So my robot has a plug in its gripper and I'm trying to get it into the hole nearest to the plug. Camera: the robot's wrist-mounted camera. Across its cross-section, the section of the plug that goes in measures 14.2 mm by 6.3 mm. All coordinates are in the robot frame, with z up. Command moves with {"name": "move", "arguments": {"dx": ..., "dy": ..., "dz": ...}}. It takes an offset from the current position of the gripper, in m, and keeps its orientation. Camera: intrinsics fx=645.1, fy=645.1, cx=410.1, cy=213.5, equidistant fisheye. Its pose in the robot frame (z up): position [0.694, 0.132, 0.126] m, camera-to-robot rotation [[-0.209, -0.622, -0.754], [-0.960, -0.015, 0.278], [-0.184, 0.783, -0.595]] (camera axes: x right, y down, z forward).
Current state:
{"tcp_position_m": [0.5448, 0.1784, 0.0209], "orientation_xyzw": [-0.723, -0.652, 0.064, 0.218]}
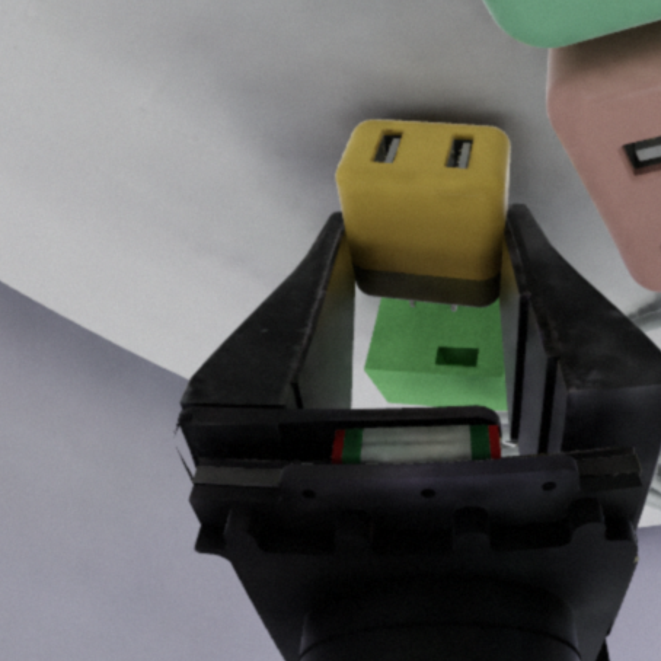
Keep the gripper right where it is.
{"name": "move", "arguments": {"dx": 0.0000, "dy": 0.0000, "dz": 0.0000}}

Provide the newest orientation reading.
[-0.723, -0.652, 0.064, 0.218]

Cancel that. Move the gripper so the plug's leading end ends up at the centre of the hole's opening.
{"name": "move", "arguments": {"dx": -0.0358, "dy": -0.0017, "dz": 0.0003}}
